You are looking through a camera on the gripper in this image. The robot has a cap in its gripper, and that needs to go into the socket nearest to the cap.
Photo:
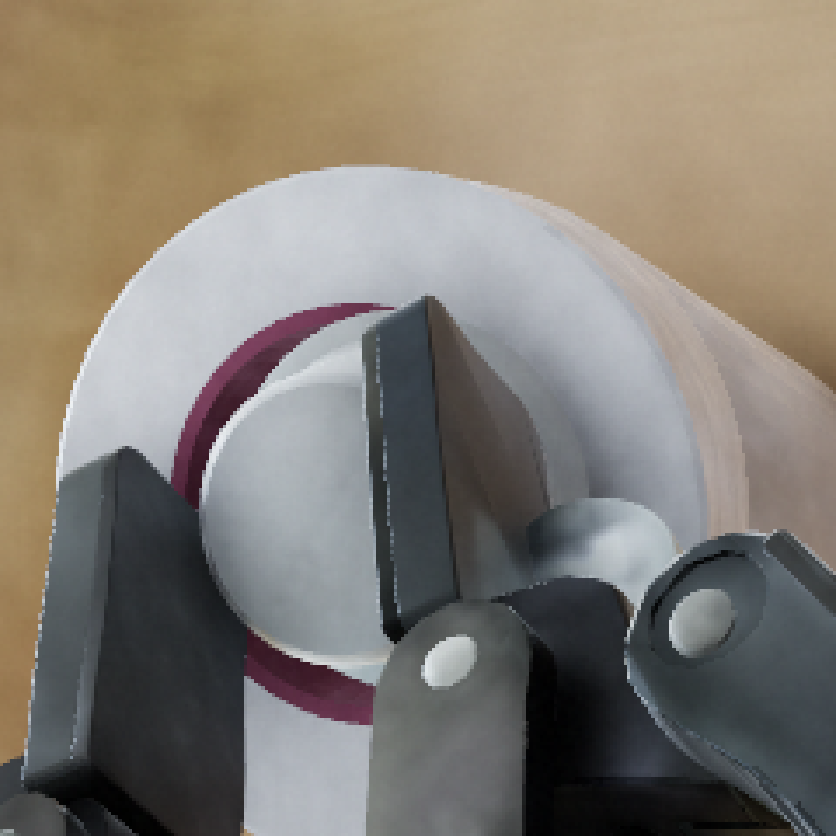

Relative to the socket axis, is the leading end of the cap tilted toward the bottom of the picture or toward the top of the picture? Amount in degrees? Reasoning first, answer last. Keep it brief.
Leading end at (405, 497)
20 mm back along its center line: (338, 516)
If it were straight, that would be at (335, 517)
The difference has a component of 0.8 px toward the top of the picture
At about 10.83 px/mm, that's 0.8 / 10.83 = 0.1 mm
Its tail end leans asin(0.1 / 20) = 0° that way
Final answer: 0°

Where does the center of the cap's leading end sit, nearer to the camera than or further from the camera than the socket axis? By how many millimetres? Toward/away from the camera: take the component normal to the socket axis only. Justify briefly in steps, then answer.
Leading end at (405, 497), socket at (357, 511)
Gap along the axis ≈ 0.8 mm
Pushed straight in, it lands at (407, 497)
Its miss has a component of 52.5 px nearer to the camera
Scale that way ≈ 8.94 px/mm
Offset = 52.5 / 8.94 = 5.9 mm
Final answer: Nearer, 5.9 mm

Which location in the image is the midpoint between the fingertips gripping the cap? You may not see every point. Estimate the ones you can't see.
(295, 428)

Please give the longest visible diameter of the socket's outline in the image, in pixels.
388 px

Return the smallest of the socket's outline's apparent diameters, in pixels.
353 px

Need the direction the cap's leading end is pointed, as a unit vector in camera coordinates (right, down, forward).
[0.38, 0.08, 0.92]
